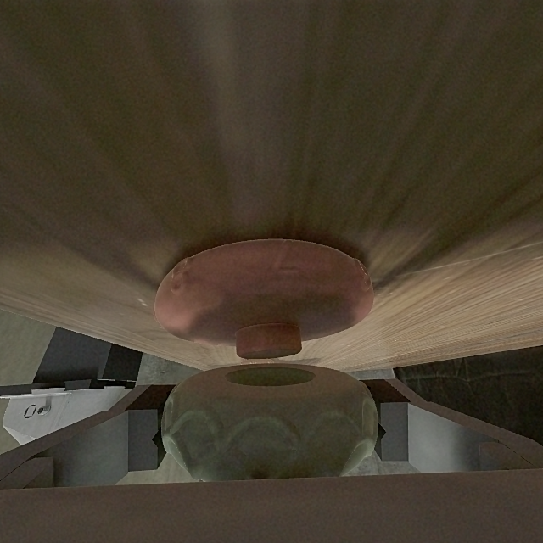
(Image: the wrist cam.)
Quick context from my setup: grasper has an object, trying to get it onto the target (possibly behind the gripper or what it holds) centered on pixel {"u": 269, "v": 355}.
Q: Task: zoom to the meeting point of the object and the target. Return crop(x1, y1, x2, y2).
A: crop(110, 273, 380, 543)
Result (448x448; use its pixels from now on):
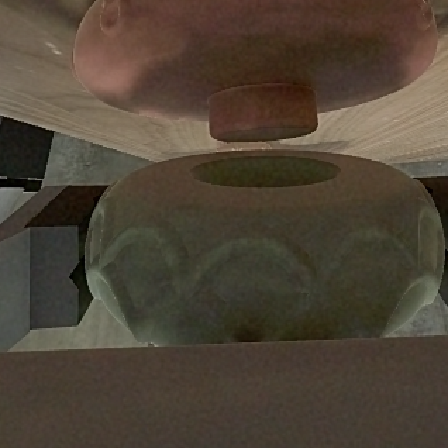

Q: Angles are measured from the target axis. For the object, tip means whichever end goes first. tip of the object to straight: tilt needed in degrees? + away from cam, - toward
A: +13°

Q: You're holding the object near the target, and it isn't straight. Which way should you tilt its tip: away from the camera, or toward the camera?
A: away

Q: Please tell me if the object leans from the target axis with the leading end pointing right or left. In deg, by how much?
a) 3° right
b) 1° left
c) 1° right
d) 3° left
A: a

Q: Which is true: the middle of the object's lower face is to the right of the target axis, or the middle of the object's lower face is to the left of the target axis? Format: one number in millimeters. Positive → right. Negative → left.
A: 0

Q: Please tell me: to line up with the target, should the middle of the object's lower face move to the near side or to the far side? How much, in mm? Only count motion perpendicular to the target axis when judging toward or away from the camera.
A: Unclear from this view: somewhere between 1 mm to the near side and 10 mm to the far side. I'd look again from closer, or from another side.
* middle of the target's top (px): (264, 135)
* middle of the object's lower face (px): (265, 168)
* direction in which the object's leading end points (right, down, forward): [-0.01, -0.96, 0.27]
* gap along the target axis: 7 mm
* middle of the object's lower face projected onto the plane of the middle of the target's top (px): (263, 133)
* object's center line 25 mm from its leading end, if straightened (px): (274, 322)
